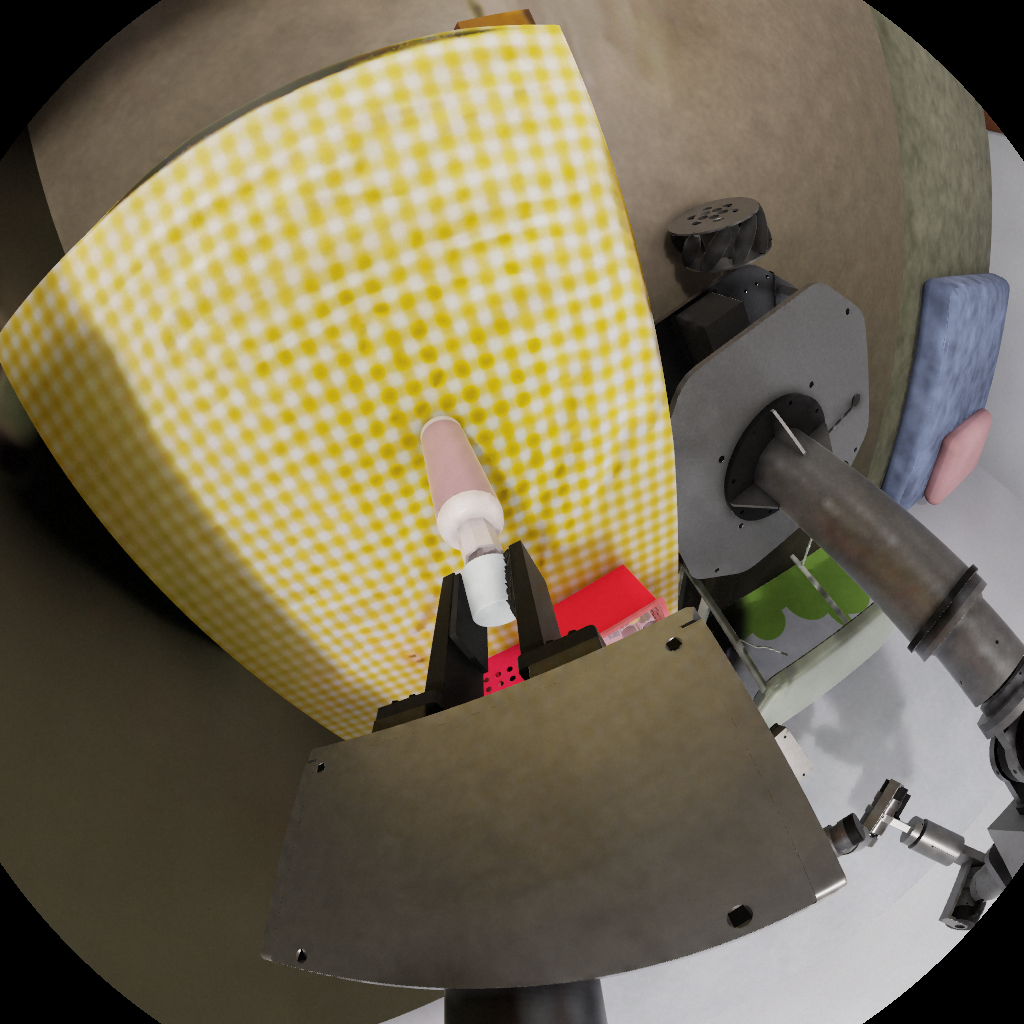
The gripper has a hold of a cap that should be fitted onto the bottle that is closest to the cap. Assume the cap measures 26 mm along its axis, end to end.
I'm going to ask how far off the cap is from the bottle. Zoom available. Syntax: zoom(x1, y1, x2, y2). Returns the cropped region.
zoom(410, 500, 530, 620)
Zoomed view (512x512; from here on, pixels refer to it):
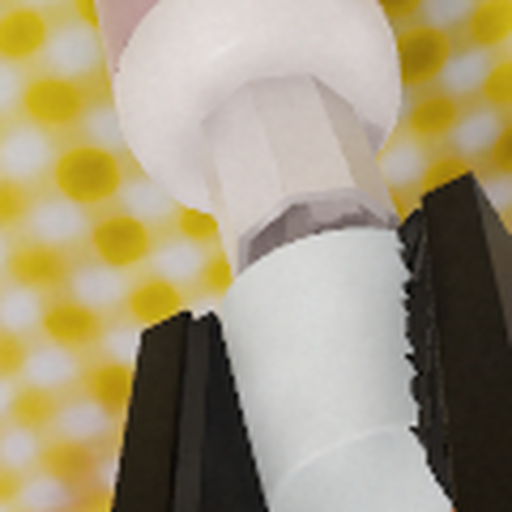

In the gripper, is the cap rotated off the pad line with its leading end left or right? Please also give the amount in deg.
0°
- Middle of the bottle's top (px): (318, 253)

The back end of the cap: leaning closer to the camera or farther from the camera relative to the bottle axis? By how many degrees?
13° farther
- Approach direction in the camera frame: [-0.27, -0.57, 0.77]
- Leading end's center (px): (328, 293)
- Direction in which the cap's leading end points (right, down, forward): [-0.27, -0.74, 0.62]
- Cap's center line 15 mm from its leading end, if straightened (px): (360, 385)
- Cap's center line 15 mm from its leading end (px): (360, 403)

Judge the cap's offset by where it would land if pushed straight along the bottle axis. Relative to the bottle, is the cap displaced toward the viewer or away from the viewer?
Away from the viewer

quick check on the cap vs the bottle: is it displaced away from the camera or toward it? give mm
away from the camera, 2 mm
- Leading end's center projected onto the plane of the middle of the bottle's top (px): (320, 269)
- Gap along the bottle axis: 4 mm
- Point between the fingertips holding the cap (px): (362, 347)
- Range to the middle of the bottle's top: 21.2 cm
